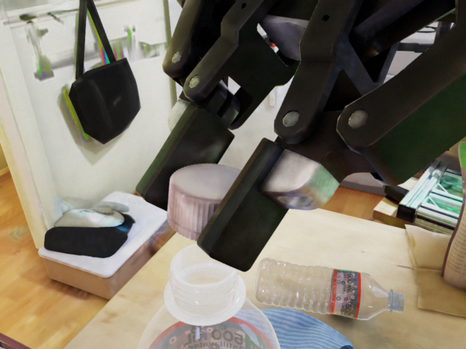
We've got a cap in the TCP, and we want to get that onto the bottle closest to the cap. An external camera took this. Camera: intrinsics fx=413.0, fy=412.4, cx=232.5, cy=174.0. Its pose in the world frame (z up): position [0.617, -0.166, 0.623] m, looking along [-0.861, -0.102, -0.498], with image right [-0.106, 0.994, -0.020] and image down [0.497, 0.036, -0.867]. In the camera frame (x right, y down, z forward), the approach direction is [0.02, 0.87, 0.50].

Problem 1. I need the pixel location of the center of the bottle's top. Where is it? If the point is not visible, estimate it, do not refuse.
[203, 263]
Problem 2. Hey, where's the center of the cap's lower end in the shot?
[211, 218]
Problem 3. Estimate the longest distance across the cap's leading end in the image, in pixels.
88 px
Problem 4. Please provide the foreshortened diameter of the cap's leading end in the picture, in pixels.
46 px
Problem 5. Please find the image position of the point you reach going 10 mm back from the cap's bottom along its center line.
[213, 193]
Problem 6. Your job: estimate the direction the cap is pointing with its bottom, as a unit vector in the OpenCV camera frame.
[-0.10, 0.90, 0.43]
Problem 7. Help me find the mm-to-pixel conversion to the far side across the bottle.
1.8
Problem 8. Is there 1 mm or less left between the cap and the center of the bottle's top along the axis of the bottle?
No
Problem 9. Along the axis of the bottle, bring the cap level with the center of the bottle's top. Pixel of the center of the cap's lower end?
[213, 265]
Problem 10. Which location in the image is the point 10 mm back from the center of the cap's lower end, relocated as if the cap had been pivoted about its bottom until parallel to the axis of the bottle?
[209, 194]
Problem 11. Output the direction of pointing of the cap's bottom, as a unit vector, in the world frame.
[0.09, -0.11, -0.99]
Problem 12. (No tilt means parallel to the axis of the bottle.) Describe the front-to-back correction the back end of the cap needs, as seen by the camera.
Leaning toward the camera
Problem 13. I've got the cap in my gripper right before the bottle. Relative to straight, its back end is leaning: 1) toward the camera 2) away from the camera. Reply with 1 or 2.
2
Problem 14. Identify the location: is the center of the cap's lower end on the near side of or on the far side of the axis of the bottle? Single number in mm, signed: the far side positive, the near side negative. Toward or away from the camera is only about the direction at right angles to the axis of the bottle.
-1
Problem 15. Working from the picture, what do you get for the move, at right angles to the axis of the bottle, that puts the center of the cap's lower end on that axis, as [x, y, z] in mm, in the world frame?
[-0.3, -4.0, 0.0]
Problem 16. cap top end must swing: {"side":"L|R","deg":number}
{"side":"L","deg":7.4}
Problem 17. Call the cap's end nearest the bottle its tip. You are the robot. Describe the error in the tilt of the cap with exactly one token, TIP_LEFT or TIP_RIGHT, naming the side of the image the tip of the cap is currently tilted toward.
TIP_LEFT
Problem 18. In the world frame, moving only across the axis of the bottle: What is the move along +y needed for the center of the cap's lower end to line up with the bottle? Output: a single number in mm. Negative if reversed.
-4
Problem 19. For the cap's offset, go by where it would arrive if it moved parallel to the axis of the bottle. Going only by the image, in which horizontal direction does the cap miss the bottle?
Rightward
